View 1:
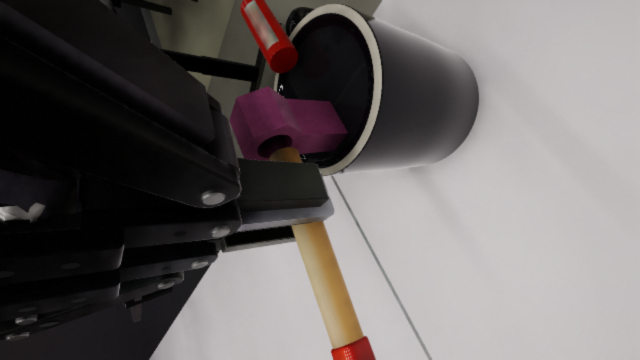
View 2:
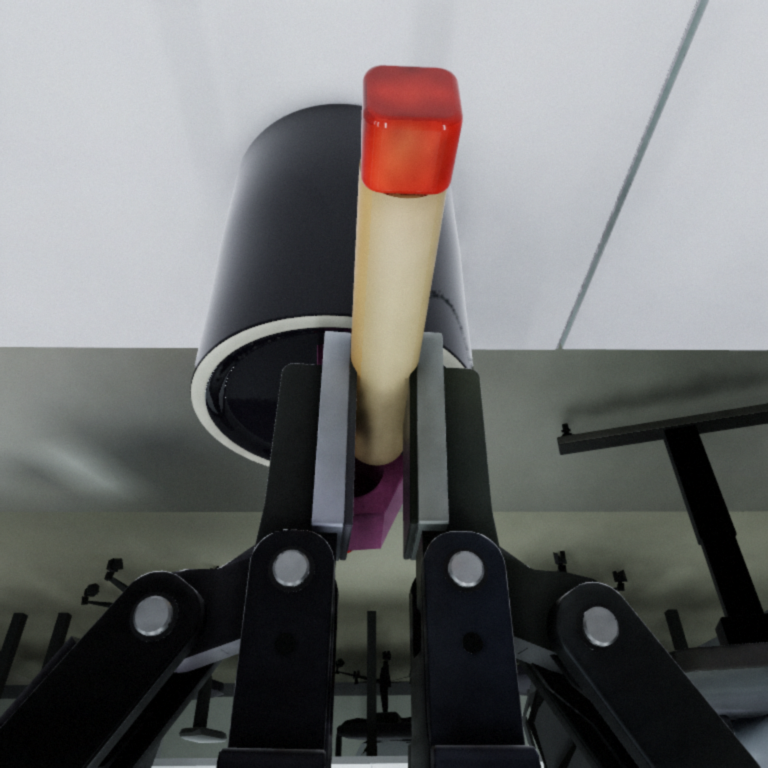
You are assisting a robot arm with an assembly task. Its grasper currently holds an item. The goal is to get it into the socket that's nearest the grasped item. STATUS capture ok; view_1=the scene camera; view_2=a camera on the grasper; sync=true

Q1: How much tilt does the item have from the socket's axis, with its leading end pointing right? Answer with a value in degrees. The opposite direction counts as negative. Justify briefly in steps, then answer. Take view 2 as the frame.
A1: Leading end at (376, 438)
50 mm back along its center line: (391, 296)
If it were straight, that would be at (388, 273)
The difference has a component of 3.5 px right
At about 6.43 px/mm, that's 3.5 / 6.43 = 0.5 mm
Its tail end leans asin(0.5 / 50) = 1° that way, so its leading end points left
So: -1

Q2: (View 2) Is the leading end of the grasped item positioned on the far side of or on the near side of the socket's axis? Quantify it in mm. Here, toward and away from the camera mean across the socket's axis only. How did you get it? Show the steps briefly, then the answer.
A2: View 2: leading end at (376, 438), socket at (350, 466)
View 1: leading end at (283, 156), socket at (275, 146)
Let g be the gap along the axis, d the offset away from view 2's camera, and s the offset to the right in view 2
s ≈ 5.5 mm
In view 2 it looks 6.2 mm out along the axis: 0.48 g + 0.88 d - 0.04 s = 6.2
In view 1 it looks 5.4 mm out along the axis: 0.85 g + 0.33 d + 0.4 s = 5.4
Solving: g = 1.2 mm, d = 6.7 mm
So: Far side, 6.7 mm

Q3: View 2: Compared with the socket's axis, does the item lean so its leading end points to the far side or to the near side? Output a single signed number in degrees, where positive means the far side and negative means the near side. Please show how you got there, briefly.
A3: If it were straight, the item would be seen about 31° from end-on
It's seen about 26° from end-on
Its tail end leans 31 - 26 = 5° to the near side, so its leading end points to the far side
So: 5
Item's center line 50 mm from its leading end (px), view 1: (323, 269)
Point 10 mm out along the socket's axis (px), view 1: (284, 166)
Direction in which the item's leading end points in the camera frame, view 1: [-0.33, -0.84, 0.42]
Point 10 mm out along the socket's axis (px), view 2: (350, 443)
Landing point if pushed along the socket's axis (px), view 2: (376, 440)
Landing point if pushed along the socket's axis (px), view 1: (283, 154)

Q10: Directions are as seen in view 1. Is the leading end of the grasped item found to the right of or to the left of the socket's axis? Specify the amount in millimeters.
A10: Right, 1.6 mm

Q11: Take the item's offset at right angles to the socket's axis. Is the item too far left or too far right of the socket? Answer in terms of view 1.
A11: right
